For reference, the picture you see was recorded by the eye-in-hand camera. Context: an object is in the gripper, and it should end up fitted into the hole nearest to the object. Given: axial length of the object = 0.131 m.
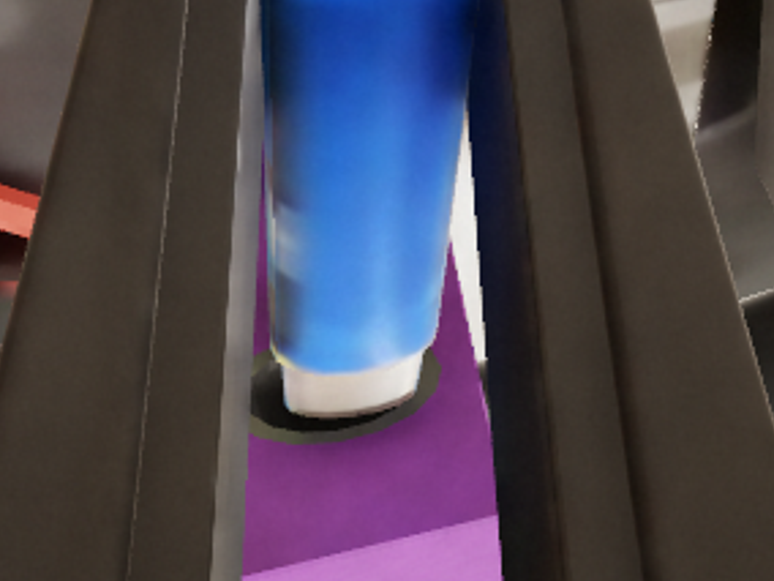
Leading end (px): (351, 396)
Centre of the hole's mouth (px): (332, 384)
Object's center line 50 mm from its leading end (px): (361, 230)
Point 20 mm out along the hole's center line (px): (309, 288)
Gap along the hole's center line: 2.3 mm
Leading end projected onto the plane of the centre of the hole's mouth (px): (353, 406)
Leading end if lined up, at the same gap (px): (330, 374)

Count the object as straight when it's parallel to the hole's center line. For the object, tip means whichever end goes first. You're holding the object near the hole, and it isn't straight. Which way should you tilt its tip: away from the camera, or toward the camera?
toward

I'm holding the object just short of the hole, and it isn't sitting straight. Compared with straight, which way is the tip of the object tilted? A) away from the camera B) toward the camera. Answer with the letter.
A

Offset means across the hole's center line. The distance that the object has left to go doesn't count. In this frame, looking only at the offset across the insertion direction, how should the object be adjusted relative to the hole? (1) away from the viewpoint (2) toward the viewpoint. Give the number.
1

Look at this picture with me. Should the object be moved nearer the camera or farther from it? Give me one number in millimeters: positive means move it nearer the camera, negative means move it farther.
-3.1 mm

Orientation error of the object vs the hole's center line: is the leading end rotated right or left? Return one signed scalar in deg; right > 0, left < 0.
-4

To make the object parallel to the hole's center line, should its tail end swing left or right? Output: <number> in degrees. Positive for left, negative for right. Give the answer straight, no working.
4
